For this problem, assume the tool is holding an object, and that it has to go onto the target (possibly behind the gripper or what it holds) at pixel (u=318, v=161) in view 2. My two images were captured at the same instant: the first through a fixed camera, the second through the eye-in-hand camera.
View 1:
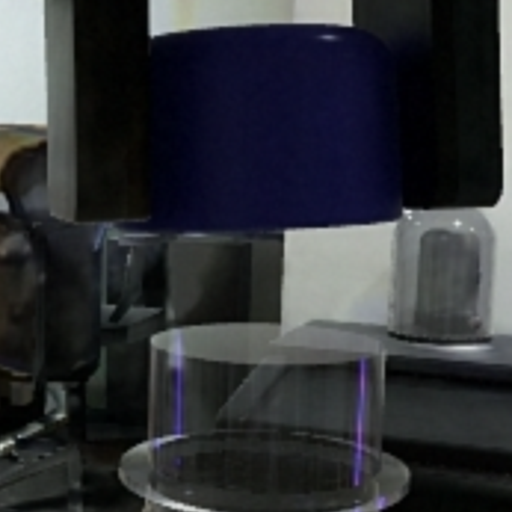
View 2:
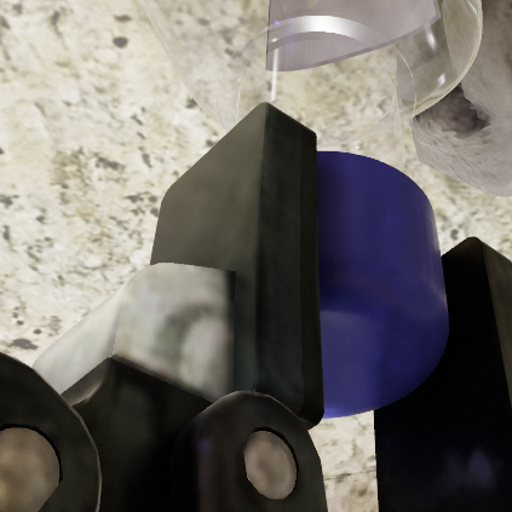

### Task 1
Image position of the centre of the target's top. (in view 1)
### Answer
(266, 341)
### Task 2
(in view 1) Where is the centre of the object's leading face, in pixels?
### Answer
(255, 224)
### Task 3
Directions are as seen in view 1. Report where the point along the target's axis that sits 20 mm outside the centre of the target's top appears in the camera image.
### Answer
(273, 156)
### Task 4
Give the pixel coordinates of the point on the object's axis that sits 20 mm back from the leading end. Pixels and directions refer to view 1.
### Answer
(249, 37)
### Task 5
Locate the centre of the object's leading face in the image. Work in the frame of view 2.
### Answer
(319, 232)
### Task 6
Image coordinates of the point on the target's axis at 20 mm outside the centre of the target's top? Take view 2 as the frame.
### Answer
(320, 263)
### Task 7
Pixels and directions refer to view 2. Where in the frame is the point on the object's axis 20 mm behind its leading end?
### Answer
(322, 364)
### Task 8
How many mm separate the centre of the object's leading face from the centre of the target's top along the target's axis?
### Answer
12.6 mm
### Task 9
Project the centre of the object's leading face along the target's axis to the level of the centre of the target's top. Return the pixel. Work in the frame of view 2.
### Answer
(318, 171)
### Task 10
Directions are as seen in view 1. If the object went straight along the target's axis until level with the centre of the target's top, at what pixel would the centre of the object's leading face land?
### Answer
(251, 339)
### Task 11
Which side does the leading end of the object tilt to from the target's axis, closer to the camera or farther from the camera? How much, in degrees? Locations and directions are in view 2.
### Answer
Closer, 5°
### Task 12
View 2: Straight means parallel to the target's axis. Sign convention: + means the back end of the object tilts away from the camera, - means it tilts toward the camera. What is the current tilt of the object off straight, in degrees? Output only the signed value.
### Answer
+5
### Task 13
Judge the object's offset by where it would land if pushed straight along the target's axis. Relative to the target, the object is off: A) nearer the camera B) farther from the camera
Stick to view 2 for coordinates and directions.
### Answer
B
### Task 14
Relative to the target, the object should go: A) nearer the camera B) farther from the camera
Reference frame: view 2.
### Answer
A
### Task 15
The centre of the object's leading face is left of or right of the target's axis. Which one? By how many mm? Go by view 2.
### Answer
0.0 mm
